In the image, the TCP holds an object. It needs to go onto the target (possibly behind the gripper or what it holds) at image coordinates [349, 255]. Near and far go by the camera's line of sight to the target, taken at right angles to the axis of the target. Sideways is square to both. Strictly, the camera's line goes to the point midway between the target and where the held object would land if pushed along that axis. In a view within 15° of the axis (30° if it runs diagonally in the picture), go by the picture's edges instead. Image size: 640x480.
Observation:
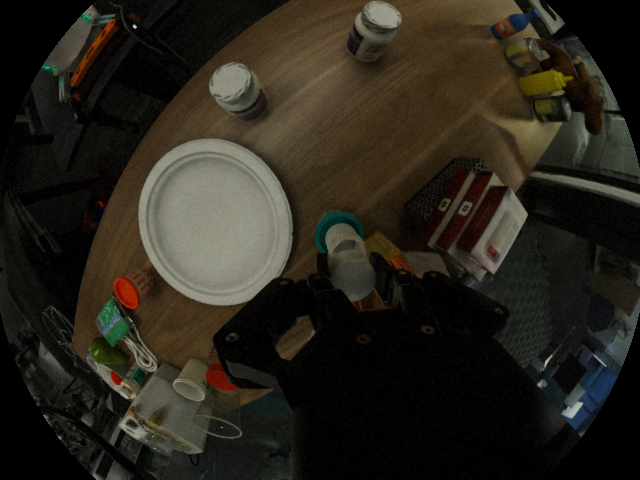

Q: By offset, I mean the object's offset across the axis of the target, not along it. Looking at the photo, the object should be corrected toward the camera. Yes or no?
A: Yes
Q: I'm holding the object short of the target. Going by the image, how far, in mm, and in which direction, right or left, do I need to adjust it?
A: 5.2 mm, right
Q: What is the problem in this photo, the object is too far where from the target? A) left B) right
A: A
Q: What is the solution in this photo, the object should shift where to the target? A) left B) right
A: B
